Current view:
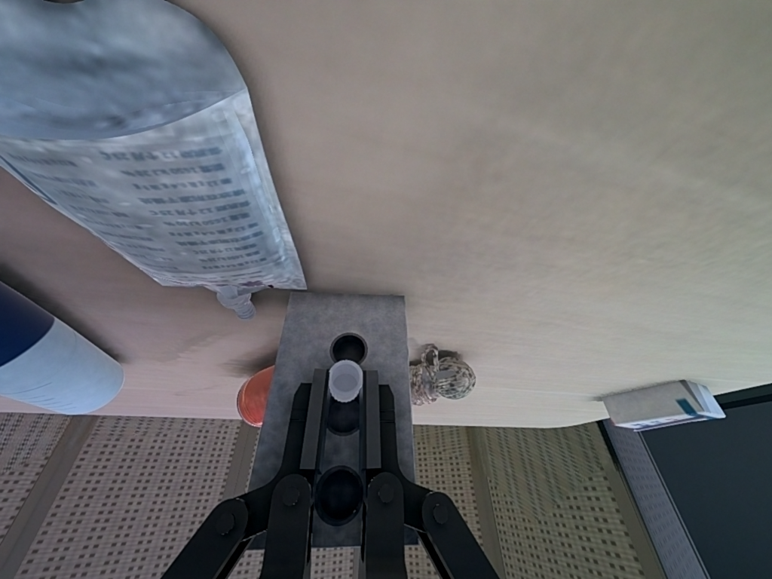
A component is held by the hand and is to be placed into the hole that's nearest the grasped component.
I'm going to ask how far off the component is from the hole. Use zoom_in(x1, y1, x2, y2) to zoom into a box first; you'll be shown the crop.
zoom_in(290, 330, 420, 460)
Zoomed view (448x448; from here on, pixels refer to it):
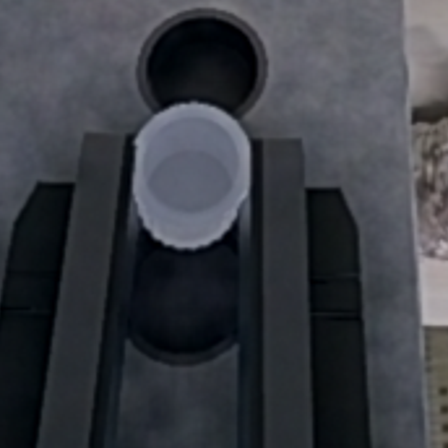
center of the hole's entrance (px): (188, 284)
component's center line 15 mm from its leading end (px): (191, 167)
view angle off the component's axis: 13°
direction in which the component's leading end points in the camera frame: [-0.14, 0.53, 0.84]
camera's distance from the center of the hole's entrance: 14.9 cm

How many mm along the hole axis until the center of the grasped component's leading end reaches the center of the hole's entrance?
Hard to tell when looking along the axis: about 5 to 21 mm. A look from the side would help.
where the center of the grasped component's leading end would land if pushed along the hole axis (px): (192, 216)

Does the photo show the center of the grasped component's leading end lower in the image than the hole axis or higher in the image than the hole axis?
higher

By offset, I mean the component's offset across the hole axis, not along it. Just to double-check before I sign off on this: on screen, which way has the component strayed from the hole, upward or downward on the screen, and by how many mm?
Upward, 9.2 mm

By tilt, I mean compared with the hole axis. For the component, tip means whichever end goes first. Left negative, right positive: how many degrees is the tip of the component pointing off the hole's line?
-3°

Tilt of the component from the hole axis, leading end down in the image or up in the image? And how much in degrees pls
up, 2°

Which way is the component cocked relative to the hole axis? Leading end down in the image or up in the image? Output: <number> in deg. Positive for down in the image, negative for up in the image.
-2
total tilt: 4°
